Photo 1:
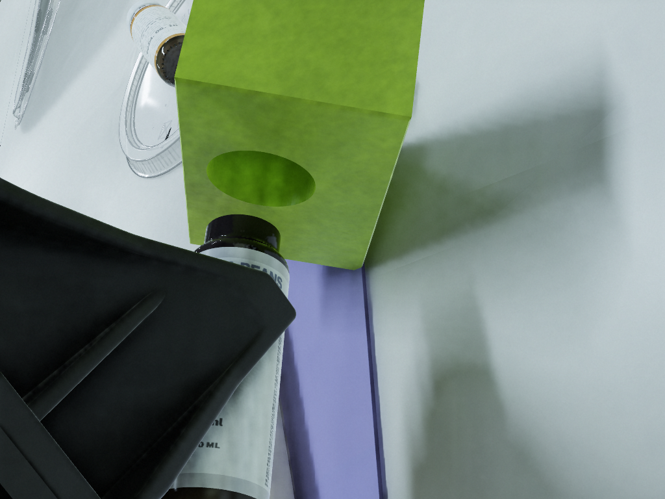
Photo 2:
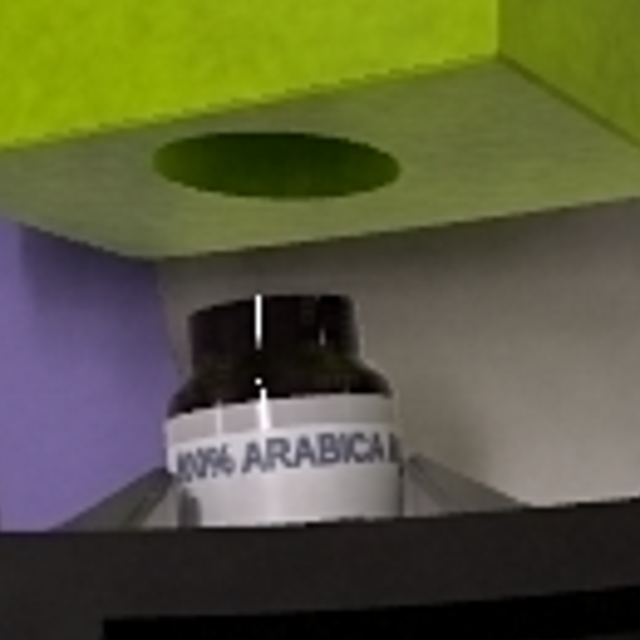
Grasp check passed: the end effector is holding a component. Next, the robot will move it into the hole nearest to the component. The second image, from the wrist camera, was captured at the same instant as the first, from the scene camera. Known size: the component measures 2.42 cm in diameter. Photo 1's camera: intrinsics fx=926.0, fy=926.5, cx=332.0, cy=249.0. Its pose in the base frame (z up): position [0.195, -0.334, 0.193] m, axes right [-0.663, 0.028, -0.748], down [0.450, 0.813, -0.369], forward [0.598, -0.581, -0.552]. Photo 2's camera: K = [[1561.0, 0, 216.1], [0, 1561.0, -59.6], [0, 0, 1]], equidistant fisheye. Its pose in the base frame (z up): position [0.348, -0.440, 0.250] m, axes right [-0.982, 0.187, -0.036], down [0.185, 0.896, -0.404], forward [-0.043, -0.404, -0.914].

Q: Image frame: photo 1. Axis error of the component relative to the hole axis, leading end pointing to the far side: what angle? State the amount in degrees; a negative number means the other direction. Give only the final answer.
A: 7

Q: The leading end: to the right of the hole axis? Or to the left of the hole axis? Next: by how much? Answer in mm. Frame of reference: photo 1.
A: Left, 1.8 mm

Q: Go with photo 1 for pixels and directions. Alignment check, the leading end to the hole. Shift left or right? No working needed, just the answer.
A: Right

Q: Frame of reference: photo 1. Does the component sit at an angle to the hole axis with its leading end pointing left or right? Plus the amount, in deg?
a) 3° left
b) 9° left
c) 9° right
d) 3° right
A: a

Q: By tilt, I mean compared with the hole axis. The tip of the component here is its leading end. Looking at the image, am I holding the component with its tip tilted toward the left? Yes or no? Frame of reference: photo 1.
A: Yes

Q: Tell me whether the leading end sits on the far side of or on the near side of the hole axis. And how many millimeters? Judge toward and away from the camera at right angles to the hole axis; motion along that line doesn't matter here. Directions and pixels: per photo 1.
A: Near side, 1.4 mm

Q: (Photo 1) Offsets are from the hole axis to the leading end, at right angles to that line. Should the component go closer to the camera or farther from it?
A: Farther

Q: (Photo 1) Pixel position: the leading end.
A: (243, 235)

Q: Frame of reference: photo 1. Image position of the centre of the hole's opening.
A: (261, 180)

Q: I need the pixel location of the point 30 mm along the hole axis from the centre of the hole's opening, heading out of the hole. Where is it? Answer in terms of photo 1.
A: (240, 288)

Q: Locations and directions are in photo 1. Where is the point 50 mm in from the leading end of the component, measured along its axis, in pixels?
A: (218, 431)

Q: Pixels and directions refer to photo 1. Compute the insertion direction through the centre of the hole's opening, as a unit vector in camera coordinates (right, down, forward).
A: [0.13, -0.90, 0.42]

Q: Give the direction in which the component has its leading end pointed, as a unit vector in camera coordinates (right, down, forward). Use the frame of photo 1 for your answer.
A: [0.05, -0.85, 0.53]

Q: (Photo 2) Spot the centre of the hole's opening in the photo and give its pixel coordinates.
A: (275, 168)

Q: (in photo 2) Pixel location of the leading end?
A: (271, 313)

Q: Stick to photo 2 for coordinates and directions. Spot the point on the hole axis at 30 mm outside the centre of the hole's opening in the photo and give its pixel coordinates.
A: (263, 440)

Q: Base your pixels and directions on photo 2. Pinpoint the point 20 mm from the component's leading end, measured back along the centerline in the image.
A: (289, 500)

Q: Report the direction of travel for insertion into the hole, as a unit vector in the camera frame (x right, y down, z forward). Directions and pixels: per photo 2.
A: [0.05, -0.91, 0.40]

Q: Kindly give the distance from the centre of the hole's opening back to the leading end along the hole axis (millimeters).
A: 16.6 mm

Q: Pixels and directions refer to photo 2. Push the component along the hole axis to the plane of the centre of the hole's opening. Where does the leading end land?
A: (277, 162)

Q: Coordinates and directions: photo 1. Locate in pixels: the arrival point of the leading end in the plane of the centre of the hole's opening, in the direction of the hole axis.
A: (254, 176)

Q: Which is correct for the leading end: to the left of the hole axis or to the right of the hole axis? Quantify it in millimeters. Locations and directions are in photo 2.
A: Right, 0.2 mm
